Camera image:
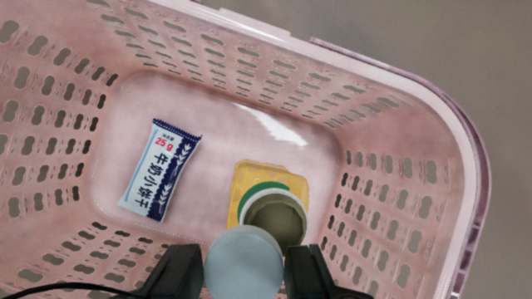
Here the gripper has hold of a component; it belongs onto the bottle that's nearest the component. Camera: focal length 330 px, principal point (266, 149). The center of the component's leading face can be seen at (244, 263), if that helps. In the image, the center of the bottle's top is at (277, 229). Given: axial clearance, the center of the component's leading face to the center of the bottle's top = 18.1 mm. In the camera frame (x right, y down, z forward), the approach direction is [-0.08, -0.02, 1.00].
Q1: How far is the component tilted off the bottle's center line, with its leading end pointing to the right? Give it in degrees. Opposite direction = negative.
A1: 3
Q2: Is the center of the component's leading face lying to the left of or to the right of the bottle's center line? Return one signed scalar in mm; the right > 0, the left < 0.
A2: -20.6
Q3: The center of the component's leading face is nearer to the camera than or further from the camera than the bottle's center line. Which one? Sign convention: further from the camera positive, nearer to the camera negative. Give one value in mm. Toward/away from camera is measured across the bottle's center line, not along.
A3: 8.0
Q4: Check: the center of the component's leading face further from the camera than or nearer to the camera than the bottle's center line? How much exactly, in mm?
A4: 8.0 mm further
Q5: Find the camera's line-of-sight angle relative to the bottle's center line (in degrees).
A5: 16
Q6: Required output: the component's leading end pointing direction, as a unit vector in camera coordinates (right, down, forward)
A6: [-0.02, 0.01, 1.00]
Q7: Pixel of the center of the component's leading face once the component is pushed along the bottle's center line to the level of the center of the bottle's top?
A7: (244, 251)
